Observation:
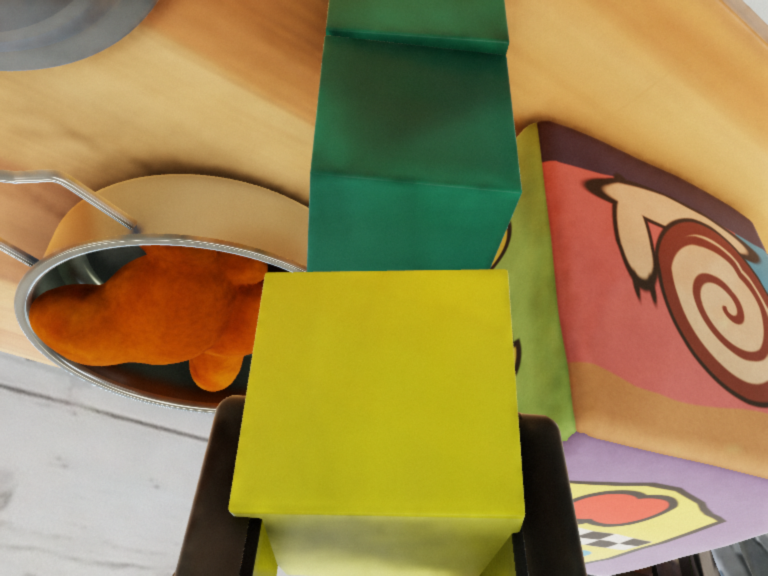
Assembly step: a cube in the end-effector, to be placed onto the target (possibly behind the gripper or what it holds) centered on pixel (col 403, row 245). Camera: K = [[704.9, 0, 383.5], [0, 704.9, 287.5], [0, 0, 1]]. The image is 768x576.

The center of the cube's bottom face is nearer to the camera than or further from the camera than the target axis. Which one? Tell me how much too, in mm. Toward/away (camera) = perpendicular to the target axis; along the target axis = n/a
Nearer, 3.6 mm
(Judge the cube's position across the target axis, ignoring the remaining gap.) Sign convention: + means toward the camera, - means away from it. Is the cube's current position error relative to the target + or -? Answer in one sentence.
The error is +.
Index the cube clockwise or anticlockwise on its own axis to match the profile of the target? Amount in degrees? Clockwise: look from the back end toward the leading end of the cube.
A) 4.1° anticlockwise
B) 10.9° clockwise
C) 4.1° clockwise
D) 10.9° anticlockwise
B
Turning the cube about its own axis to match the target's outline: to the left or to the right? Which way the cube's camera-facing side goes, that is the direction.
Right
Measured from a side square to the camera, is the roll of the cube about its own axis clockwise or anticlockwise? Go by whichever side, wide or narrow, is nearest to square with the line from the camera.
Anticlockwise
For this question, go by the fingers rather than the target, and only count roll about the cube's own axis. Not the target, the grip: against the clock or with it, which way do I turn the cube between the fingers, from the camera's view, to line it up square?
with
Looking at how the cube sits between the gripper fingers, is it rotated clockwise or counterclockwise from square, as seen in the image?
Counterclockwise
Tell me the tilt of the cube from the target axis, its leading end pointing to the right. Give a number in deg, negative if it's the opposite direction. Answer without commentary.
+0.9
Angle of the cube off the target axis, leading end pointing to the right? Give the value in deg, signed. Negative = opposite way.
+0.9
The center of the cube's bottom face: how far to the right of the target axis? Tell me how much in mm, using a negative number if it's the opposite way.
-1.5
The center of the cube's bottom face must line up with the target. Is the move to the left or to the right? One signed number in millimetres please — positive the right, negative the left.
+1.5
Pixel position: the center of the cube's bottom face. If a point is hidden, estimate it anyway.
x=392, y=332
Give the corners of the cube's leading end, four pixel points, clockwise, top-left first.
x=263, y=271, x=508, y=269, x=494, y=379, x=305, y=379
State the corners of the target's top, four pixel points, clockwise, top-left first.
x=309, y=171, x=525, y=192, x=477, y=303, x=304, y=289
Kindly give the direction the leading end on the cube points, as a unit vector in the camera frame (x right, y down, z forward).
[0.04, -0.84, 0.54]
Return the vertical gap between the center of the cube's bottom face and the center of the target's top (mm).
17.3 mm
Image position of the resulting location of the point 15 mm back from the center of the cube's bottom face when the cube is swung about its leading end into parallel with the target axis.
x=390, y=437
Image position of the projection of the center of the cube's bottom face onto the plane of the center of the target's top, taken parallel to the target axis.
x=394, y=231
